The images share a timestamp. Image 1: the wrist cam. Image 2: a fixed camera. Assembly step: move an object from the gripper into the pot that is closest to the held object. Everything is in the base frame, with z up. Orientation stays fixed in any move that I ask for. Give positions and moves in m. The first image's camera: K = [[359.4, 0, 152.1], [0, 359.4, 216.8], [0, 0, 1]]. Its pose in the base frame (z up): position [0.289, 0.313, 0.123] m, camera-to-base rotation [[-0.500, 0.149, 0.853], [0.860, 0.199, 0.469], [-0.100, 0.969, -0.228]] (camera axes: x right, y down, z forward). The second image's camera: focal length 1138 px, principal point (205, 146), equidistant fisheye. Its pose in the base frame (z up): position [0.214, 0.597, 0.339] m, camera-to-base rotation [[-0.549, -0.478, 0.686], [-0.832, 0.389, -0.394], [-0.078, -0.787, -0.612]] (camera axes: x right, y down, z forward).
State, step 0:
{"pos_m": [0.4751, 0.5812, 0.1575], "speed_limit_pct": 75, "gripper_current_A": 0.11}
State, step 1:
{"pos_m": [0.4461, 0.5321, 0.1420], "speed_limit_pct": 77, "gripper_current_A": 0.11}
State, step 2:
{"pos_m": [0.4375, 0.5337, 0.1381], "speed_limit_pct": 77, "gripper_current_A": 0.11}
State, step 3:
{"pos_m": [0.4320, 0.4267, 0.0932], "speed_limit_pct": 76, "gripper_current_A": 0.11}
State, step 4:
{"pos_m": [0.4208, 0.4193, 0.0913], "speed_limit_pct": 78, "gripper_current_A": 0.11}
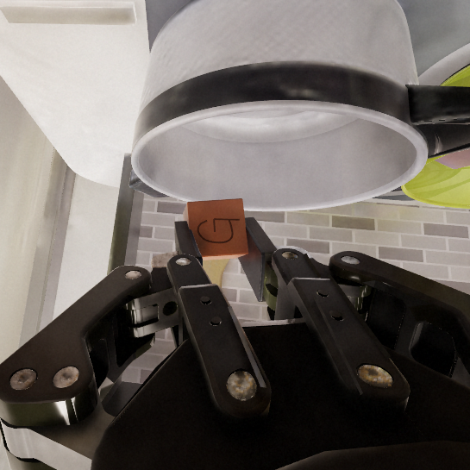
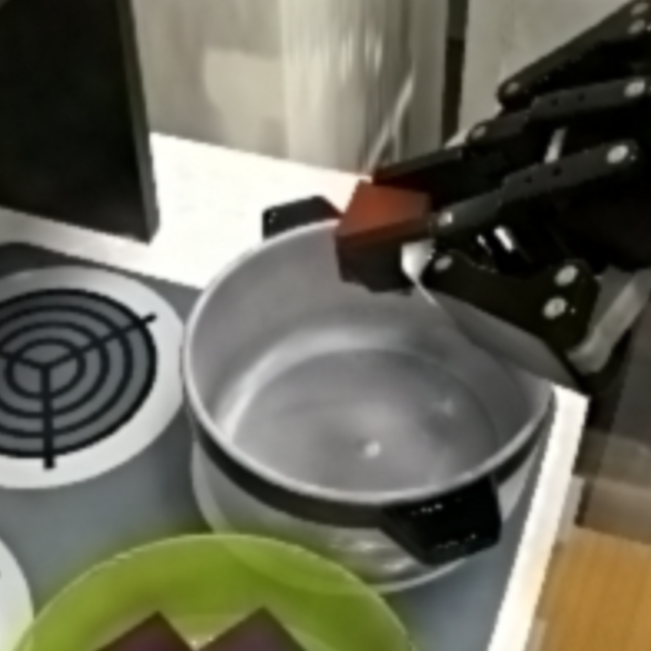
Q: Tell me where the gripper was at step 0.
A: [0.4751, 0.5812, 0.1575]

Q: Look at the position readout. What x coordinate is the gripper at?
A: 0.4208 m

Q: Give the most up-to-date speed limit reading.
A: 78%
